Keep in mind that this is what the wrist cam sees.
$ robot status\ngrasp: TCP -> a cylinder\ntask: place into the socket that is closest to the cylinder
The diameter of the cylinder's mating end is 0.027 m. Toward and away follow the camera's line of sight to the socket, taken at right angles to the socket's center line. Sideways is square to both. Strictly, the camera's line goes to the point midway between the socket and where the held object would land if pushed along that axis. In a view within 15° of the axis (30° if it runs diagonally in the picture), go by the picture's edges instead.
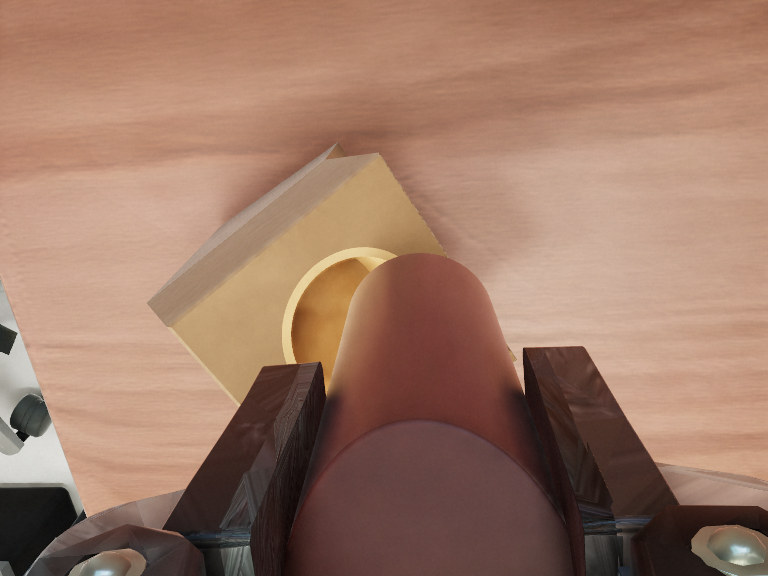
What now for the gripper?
Swing the cylinder's tail end 19 deg up in the image and 21 deg away from the camera, pivoting on its leading end. Move the cylinder 5.2 mm down in the image and 4.9 mm towards the camera. Then slide it straight in.
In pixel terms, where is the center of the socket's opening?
(361, 330)
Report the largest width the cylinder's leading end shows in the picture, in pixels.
147 px
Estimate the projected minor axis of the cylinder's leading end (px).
137 px
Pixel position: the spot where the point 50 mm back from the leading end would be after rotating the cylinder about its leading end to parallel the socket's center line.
(615, 392)
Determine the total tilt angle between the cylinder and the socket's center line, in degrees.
28 deg
